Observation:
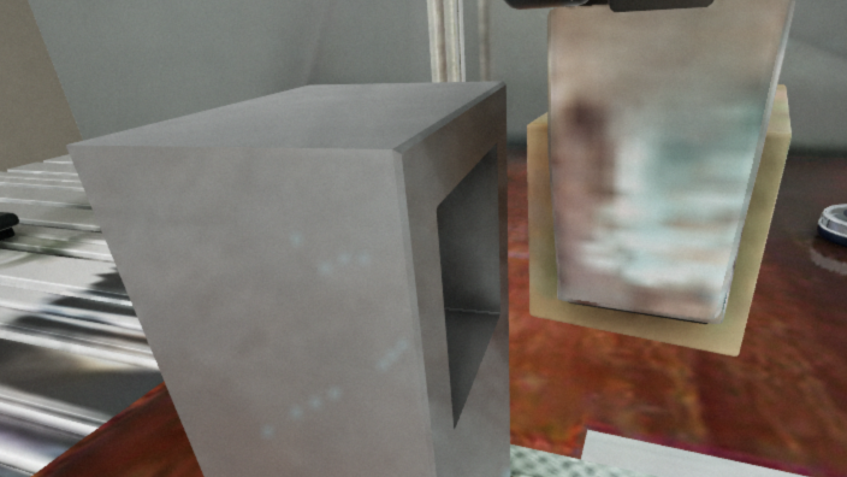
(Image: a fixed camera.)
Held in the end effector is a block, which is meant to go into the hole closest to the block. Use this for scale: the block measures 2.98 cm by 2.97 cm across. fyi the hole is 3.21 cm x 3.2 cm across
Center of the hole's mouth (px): x=477, y=275
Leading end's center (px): x=559, y=195
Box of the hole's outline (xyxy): [436, 141, 500, 431]
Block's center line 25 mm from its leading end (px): x=725, y=211
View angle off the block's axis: 73°
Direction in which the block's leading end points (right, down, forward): [-0.89, -0.17, 0.42]
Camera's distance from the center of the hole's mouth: 7.6 cm
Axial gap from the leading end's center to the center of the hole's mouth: 10.1 mm
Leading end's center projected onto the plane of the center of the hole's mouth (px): x=499, y=193
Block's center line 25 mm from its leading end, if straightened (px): x=723, y=201
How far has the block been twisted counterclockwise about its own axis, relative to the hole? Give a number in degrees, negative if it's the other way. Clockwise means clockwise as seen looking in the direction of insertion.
2
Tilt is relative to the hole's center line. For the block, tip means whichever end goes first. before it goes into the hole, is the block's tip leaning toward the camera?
no
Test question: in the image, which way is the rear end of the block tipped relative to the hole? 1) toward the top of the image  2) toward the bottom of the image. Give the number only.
2
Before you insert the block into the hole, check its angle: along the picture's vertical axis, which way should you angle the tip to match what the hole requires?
Down
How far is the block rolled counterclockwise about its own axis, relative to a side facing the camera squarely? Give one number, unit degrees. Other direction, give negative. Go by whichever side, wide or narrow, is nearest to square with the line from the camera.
21
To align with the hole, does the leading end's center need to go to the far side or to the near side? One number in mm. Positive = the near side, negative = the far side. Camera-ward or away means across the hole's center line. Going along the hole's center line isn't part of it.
13.3
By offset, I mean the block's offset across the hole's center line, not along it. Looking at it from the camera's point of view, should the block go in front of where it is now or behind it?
front
